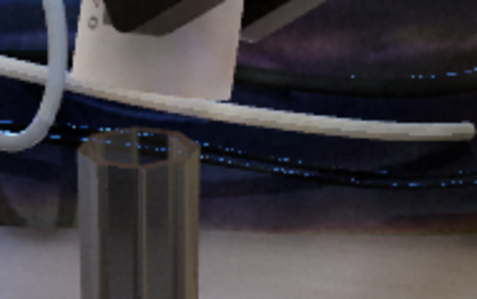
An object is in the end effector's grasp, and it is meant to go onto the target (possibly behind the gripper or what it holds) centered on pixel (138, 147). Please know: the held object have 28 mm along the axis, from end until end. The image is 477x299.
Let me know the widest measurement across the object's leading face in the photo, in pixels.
160 px

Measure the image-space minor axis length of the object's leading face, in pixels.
10 px

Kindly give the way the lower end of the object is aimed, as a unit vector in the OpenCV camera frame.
[-0.14, 0.98, 0.15]

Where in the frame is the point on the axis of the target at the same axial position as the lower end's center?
[138, 95]

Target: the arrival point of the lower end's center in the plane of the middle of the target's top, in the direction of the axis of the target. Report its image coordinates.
[150, 140]

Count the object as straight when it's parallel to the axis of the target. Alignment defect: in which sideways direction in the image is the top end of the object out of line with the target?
Right

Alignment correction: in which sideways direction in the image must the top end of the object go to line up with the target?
Left

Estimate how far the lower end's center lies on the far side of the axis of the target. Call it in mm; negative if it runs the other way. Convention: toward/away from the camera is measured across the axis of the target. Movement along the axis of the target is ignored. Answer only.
2

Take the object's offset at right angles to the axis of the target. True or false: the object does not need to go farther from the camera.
True

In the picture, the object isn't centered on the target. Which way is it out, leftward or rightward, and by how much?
Rightward, 1 mm

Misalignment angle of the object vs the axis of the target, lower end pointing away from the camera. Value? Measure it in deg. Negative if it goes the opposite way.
-15.2
